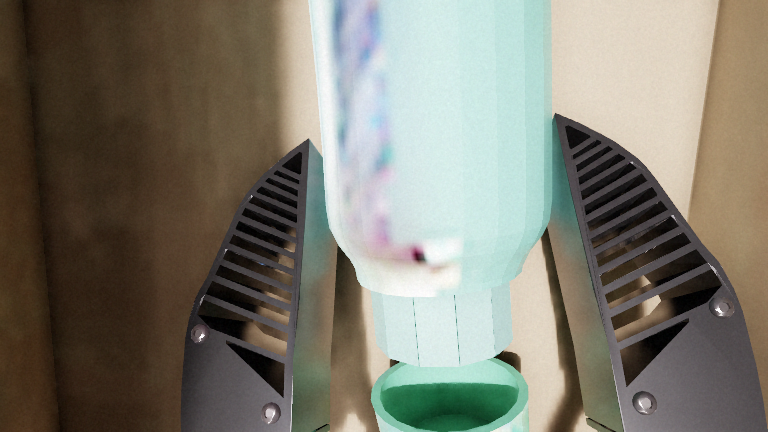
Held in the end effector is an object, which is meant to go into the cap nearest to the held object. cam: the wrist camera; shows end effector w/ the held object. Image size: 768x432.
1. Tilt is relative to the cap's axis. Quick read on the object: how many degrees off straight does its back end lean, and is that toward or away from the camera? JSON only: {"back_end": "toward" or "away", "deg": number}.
{"back_end": "away", "deg": 2}
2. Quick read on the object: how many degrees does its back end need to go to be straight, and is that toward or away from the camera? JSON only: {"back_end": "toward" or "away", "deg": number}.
{"back_end": "toward", "deg": 2}
